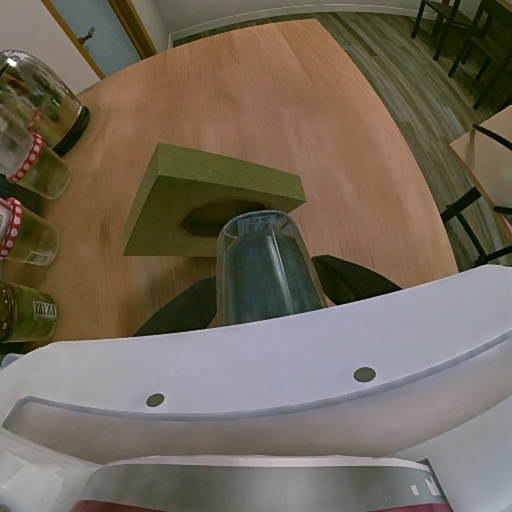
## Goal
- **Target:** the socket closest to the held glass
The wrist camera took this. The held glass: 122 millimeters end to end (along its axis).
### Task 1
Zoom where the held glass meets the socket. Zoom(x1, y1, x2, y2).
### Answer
zoom(130, 140, 350, 360)
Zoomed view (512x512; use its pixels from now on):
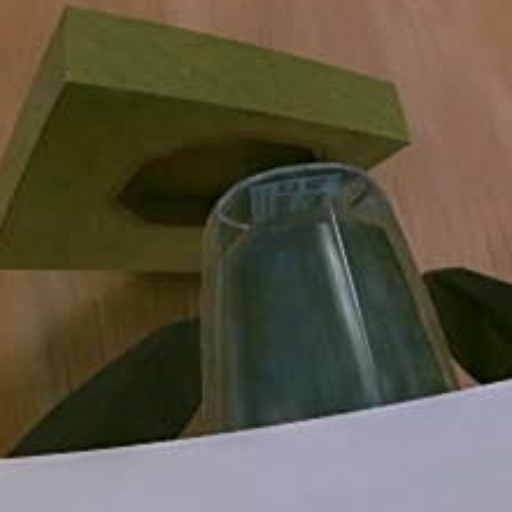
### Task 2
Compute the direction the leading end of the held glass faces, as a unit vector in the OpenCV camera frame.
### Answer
[-0.19, -0.95, 0.25]
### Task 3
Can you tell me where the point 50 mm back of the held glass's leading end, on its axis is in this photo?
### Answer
(325, 362)
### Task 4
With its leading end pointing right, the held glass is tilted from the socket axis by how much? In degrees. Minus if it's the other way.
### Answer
0
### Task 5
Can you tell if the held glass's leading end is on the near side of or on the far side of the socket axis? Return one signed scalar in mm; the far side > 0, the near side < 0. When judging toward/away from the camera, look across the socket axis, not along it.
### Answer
9.5
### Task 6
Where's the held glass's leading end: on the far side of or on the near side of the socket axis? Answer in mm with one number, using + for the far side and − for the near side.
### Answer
9.5
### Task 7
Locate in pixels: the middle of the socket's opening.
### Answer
(221, 188)
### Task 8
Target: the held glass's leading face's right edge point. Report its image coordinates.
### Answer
(370, 183)
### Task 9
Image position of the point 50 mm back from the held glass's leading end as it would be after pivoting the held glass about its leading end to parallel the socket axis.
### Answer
(324, 362)
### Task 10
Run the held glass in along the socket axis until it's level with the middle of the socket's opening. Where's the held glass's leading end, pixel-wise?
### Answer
(290, 189)
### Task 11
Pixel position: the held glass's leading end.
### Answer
(292, 196)
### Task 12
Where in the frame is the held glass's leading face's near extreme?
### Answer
(291, 163)
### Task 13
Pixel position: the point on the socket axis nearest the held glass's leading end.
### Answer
(222, 196)
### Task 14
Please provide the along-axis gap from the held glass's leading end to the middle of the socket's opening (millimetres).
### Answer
2.6 mm
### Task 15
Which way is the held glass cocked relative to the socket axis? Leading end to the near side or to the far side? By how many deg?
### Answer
0 deg
